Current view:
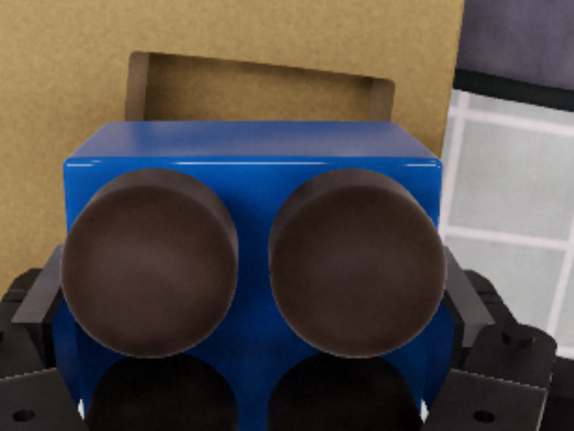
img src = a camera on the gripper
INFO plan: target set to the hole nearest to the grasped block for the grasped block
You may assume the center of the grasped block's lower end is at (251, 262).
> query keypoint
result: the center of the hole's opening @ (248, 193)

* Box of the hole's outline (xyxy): [112, 50, 396, 326]
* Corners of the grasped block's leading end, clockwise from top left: (102, 121), (400, 121), (383, 387), (118, 387)
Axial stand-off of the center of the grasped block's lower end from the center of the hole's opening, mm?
Unclear when looking along the axis: about 18 to 38 mm. A side view would settle it.
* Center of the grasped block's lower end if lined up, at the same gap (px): (247, 222)
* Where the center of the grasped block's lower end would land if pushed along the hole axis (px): (252, 228)
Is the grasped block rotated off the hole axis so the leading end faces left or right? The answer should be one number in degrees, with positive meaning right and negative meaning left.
-1
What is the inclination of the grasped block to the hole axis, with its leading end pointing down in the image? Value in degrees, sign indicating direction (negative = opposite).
-1
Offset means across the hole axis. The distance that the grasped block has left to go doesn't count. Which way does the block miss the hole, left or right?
right
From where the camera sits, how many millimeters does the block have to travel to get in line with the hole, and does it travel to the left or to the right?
0.8 mm, to the left
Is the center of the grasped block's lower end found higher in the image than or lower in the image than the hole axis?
Lower
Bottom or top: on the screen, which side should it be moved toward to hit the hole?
top
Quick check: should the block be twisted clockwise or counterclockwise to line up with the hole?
clockwise
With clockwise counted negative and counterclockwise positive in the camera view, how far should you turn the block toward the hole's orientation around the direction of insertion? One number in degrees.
-6°
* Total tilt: 1°
